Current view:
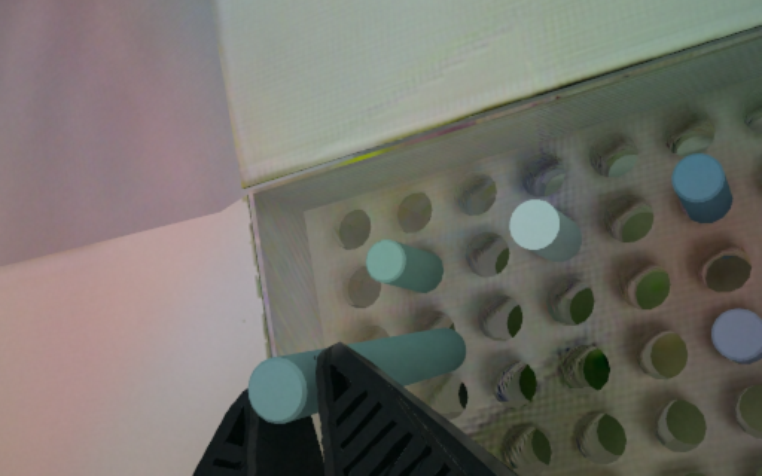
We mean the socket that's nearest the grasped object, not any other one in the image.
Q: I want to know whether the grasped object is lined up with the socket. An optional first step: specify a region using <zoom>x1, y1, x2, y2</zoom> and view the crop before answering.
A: <zoom>330, 270, 500, 440</zoom>
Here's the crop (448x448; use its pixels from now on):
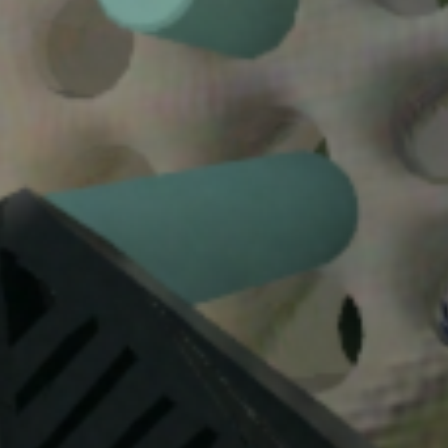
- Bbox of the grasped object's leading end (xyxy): [246, 151, 358, 268]
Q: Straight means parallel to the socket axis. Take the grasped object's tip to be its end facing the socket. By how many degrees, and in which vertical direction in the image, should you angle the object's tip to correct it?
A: 5° down
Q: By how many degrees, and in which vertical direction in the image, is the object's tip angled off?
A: 5° up
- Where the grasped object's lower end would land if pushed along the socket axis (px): (305, 209)
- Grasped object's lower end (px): (301, 209)
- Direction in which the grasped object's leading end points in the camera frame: [0.35, 0.05, 0.94]
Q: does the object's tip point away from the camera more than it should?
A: yes
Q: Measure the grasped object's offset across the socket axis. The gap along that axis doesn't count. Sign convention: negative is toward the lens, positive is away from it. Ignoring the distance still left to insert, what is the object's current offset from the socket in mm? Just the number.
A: -2.8
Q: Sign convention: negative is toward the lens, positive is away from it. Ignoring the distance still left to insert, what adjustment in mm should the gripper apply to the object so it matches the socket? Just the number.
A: 2.8
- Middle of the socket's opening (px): (273, 164)
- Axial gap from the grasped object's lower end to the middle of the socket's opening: 0.7 mm
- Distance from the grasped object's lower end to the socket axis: 4.1 mm
